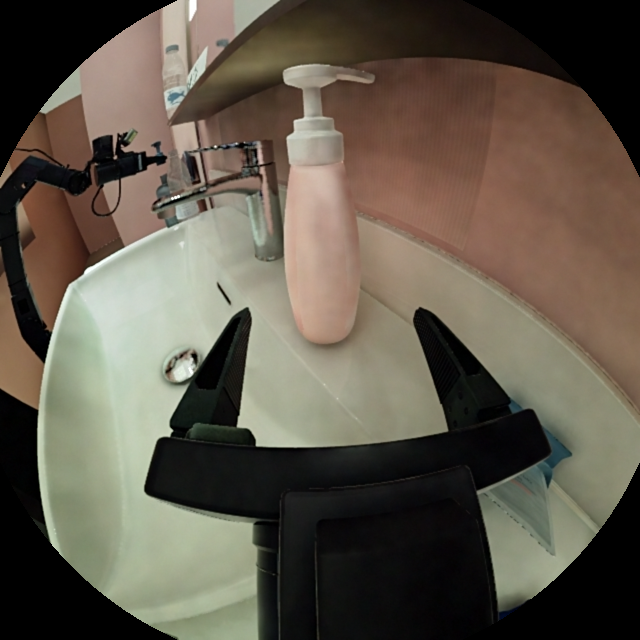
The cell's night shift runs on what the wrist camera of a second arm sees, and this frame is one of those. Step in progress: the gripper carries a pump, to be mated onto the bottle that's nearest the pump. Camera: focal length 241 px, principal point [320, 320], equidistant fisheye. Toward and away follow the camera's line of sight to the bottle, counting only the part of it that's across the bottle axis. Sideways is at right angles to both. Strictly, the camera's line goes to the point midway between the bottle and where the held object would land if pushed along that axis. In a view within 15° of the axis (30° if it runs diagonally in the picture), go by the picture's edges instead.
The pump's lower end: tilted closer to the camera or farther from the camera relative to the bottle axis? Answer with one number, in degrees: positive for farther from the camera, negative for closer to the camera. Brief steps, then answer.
If it were straight, the pump would be seen about 88° from end-on
It's seen about 88° from end-on
Its top leans 88 - 88 = 0°
=> 0
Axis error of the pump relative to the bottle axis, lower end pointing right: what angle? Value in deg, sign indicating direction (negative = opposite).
0
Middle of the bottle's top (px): [163, 174]
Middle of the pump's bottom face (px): [161, 164]
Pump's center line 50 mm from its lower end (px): [158, 148]
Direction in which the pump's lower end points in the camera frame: [0.03, 0.70, 0.71]
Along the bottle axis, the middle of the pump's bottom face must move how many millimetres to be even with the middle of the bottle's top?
Hard to tell at this size: about 15 to 93 mm. A closer look would settle it.
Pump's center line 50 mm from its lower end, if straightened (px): [158, 148]
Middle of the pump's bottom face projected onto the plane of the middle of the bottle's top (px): [164, 174]
